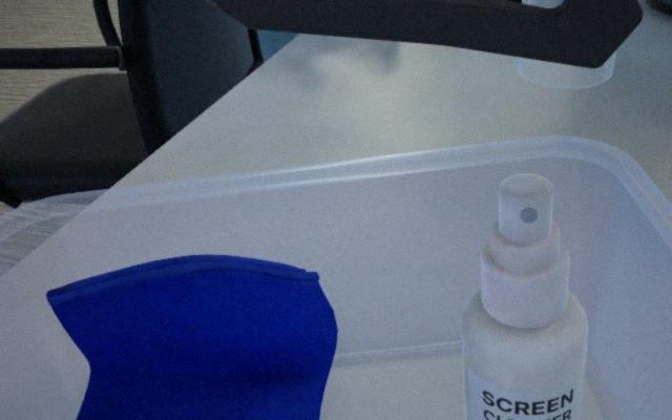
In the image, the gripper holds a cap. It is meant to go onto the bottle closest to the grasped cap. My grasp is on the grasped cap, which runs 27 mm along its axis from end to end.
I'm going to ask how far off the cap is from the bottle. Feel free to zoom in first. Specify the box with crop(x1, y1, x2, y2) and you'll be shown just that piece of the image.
crop(420, 0, 650, 230)
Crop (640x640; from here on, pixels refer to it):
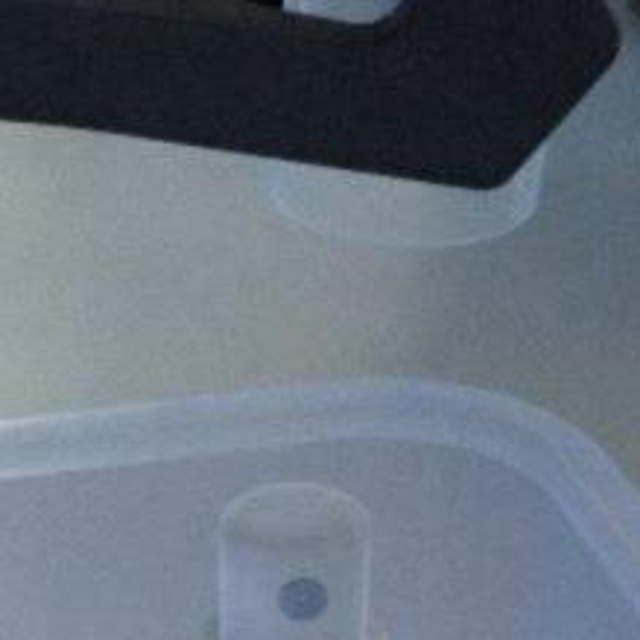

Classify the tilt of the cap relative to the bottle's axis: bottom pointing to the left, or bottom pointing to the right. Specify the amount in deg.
left, 4.1 degrees

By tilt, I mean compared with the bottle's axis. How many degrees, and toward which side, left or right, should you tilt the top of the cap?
4.1 degrees, left
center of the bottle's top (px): (295, 513)
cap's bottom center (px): (399, 198)
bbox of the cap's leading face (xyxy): [266, 149, 535, 252]
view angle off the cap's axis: 67.3 degrees
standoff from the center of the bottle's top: 0.0306 m
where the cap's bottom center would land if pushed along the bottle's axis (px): (384, 513)
